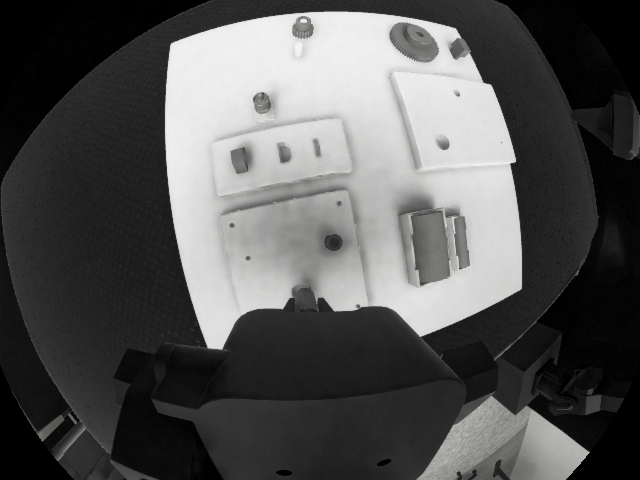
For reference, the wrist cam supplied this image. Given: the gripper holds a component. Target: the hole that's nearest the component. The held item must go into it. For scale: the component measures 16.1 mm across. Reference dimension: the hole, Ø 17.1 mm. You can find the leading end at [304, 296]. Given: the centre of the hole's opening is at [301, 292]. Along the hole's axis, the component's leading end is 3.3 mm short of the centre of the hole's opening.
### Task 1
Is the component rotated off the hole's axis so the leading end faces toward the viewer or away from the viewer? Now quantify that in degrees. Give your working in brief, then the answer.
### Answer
If it were straight, the component would be seen about 17° from end-on
It's seen about 17° from end-on
Its back end leans 17 - 17 = 0°
So: 0°
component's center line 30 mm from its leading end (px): [306, 309]
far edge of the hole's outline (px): [303, 302]
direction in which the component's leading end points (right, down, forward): [-0.10, -0.06, 0.99]
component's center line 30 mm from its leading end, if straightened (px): [306, 309]
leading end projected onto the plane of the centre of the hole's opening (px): [304, 295]
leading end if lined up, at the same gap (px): [301, 293]
